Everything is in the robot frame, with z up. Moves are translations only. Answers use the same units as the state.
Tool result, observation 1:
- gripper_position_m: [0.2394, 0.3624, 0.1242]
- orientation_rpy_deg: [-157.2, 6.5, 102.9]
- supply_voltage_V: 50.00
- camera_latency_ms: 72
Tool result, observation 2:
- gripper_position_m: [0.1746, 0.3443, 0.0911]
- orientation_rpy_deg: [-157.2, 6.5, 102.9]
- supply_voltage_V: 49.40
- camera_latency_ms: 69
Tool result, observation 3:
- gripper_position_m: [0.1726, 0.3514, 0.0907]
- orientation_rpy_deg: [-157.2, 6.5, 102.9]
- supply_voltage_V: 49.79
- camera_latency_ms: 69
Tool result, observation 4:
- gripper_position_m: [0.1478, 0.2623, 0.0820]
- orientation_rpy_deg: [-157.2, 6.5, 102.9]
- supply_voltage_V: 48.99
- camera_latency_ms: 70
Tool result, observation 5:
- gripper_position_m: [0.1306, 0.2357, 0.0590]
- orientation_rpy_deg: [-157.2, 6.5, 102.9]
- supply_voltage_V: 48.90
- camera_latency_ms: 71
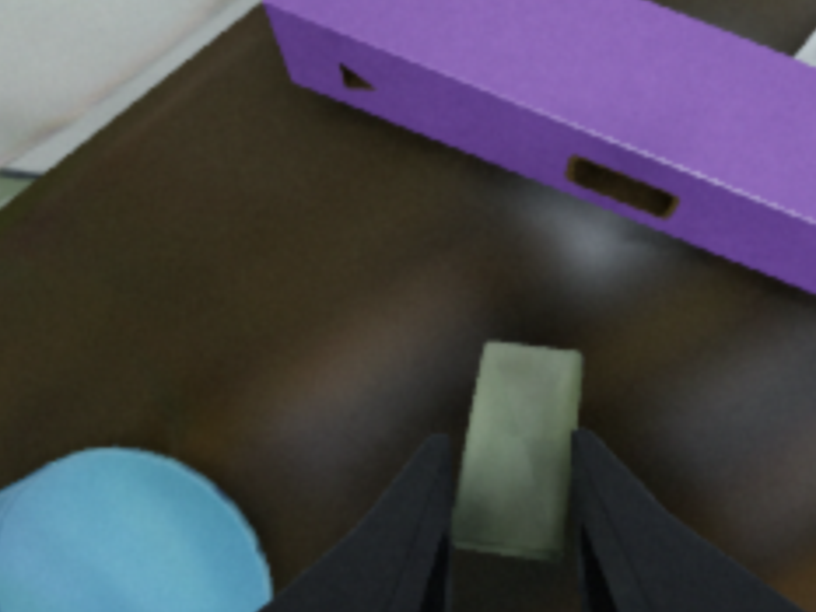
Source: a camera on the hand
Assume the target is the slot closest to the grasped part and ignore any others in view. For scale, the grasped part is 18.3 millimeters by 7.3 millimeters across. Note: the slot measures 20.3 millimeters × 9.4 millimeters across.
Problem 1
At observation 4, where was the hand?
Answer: [0.1478, 0.2623, 0.0820]
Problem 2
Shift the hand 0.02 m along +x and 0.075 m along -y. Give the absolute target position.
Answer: [0.1506, 0.1607, 0.0590]
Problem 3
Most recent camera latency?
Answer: 71 ms
